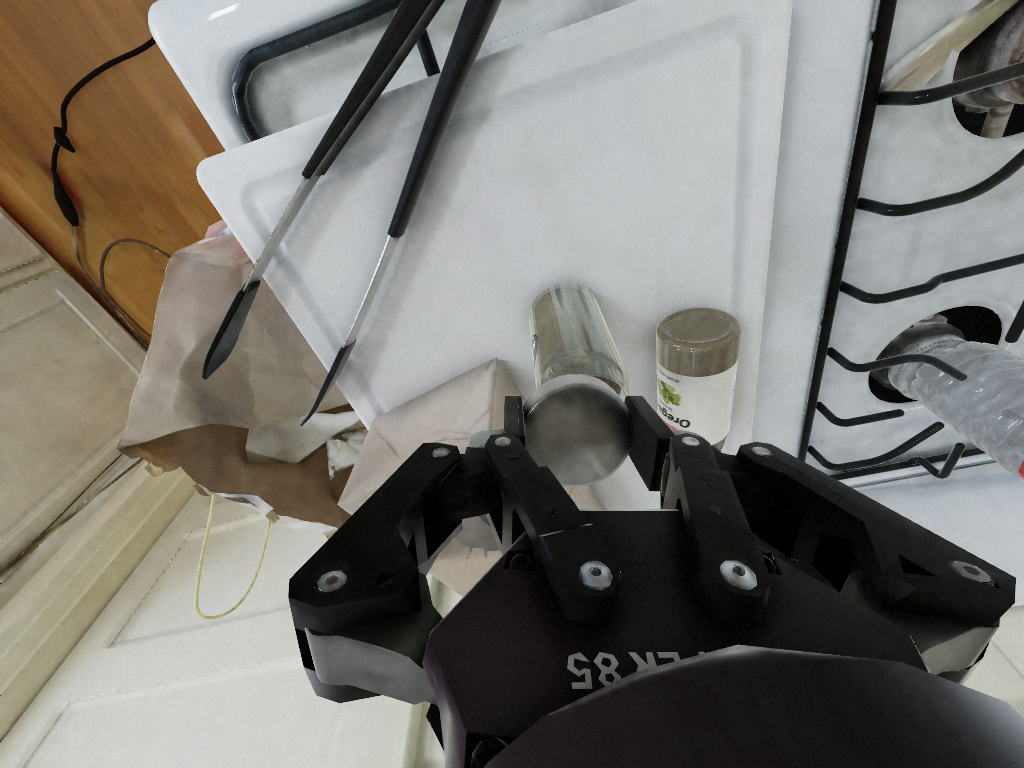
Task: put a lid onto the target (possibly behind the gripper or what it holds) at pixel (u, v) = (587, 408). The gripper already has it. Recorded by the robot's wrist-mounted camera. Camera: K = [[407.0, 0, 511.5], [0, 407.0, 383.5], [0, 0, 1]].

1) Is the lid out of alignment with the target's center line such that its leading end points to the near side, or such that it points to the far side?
Far side
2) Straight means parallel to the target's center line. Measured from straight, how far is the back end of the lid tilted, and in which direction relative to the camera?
19.2°, toward the camera
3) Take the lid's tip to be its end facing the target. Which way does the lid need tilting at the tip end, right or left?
Right
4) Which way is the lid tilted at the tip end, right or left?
Left
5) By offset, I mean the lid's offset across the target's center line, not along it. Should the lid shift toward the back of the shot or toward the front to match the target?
Toward the back
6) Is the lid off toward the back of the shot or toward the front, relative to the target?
Toward the front
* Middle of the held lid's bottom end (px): (572, 424)
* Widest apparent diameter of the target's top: 88 px
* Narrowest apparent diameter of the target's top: 65 px
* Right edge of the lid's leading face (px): (624, 411)
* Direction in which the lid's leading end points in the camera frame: [-0.03, -0.29, 0.96]
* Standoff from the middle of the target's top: 12 mm
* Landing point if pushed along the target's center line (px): (568, 407)
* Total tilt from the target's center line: 20.0°
